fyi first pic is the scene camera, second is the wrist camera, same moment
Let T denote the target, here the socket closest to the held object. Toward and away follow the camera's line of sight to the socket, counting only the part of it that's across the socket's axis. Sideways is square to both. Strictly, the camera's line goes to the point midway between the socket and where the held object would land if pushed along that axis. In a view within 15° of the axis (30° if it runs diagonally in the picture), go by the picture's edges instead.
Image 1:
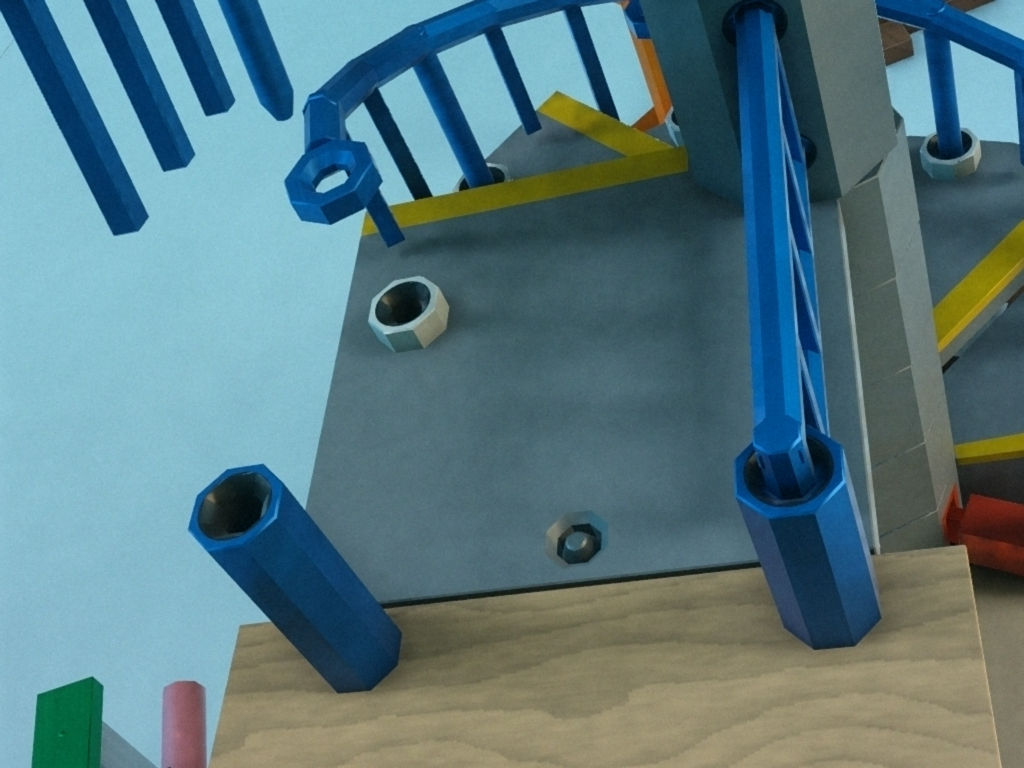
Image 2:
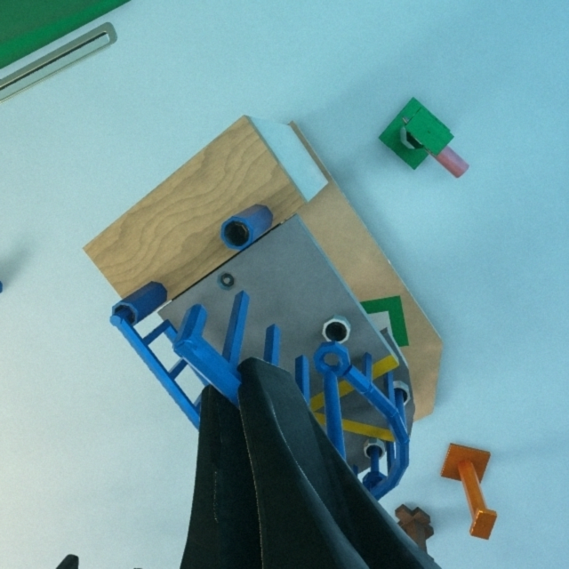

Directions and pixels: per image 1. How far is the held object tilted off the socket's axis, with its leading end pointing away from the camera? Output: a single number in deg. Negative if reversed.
-13
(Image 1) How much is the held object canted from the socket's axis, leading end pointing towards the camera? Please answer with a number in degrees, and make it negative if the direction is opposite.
13
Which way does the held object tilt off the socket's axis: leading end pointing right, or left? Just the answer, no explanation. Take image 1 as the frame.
left
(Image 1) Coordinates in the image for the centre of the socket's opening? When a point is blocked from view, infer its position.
[327, 171]
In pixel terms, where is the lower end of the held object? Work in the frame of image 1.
[285, 118]
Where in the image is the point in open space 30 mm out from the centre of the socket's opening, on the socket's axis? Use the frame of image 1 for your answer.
[248, 34]
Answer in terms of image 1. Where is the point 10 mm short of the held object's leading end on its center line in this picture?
[263, 62]
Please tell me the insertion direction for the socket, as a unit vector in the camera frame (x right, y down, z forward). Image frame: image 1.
[0.32, 0.61, 0.72]
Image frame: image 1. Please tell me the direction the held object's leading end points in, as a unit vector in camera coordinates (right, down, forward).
[0.28, 0.80, 0.53]
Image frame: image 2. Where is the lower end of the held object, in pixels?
[329, 372]
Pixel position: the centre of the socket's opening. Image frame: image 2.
[330, 361]
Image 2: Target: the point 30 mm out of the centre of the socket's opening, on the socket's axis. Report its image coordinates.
[325, 395]
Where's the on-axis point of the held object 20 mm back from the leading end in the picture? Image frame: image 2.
[332, 406]
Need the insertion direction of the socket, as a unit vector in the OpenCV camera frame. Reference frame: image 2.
[0.17, -0.29, 0.94]
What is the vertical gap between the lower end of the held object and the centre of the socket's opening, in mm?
13.7
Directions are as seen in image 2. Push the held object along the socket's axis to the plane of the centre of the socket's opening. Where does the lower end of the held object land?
[331, 358]
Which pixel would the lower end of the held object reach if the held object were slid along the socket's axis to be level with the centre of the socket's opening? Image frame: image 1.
[320, 177]
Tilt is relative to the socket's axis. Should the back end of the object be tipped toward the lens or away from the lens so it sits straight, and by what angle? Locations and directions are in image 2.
Toward the lens, 12°
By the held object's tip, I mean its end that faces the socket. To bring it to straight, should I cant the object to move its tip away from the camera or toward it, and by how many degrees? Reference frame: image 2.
Tip away from the camera, 12°
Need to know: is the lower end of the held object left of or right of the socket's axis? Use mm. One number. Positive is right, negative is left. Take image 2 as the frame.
0.1
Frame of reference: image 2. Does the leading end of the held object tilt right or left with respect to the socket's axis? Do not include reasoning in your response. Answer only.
left
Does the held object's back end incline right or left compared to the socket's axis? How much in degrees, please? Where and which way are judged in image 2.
10 degrees right
